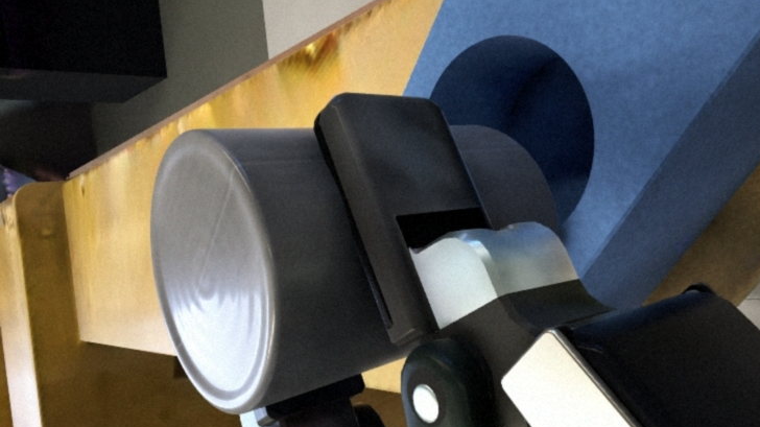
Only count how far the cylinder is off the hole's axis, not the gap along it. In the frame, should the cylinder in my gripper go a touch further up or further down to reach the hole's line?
up
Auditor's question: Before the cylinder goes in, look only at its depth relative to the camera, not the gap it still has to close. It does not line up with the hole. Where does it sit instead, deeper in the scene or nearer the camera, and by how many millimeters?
Deeper in the scene, 6.5 mm
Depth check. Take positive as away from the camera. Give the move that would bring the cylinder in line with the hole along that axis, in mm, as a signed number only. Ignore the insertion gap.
-6.5
